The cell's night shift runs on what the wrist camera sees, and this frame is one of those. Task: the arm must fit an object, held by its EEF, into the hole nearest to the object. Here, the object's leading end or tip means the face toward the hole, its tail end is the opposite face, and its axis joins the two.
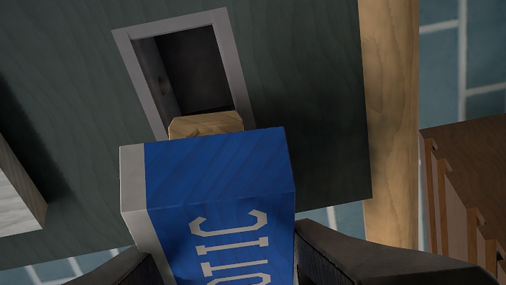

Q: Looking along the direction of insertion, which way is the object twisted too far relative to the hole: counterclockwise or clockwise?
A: clockwise
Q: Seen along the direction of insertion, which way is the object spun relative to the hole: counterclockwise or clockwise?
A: It's spun clockwise.
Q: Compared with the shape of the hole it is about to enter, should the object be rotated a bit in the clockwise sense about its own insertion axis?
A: No
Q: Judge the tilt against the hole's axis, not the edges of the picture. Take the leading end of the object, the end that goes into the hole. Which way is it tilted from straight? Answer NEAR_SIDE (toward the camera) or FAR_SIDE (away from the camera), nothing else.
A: NEAR_SIDE
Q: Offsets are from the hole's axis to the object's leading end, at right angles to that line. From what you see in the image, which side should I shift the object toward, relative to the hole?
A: The left
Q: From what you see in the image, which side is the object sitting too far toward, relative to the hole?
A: The right
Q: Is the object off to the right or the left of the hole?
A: It's off to the right.
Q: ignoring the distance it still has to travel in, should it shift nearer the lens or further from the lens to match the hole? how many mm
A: nearer the lens, 13 mm
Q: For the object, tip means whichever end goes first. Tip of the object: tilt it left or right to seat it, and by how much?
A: Right by 2°
